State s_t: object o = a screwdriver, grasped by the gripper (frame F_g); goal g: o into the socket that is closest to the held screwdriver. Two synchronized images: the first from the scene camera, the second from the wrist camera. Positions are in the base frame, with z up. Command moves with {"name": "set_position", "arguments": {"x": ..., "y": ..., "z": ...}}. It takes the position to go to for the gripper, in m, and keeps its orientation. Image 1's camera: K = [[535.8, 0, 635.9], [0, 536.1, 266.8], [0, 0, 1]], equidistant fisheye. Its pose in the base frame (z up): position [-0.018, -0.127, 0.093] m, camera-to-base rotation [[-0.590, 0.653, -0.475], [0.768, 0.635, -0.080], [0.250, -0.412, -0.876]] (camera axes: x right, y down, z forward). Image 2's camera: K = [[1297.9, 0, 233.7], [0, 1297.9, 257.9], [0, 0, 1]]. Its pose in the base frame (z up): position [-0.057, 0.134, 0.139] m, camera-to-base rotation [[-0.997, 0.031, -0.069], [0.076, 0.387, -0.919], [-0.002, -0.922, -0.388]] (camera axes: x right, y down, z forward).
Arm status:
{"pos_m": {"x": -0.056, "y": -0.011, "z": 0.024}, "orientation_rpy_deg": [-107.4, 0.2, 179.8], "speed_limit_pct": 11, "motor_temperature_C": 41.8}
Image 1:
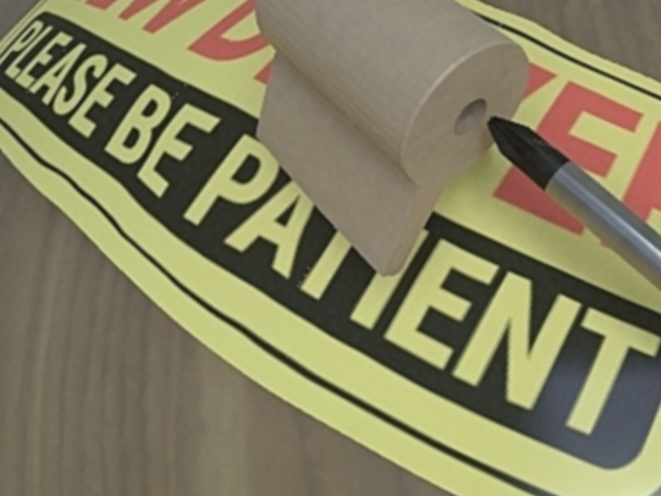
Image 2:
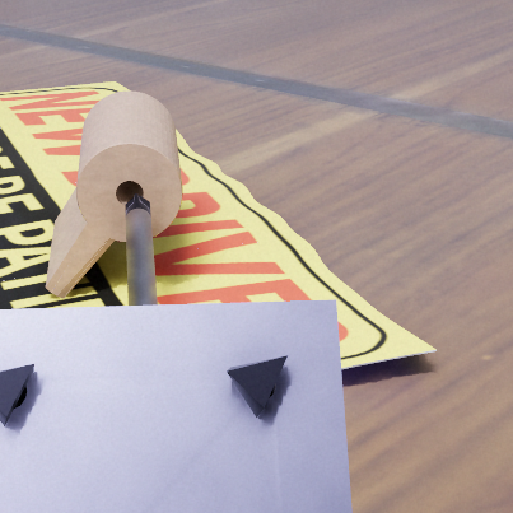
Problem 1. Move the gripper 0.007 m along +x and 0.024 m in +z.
{"name": "set_position", "arguments": {"x": -0.049, "y": -0.011, "z": 0.048}}
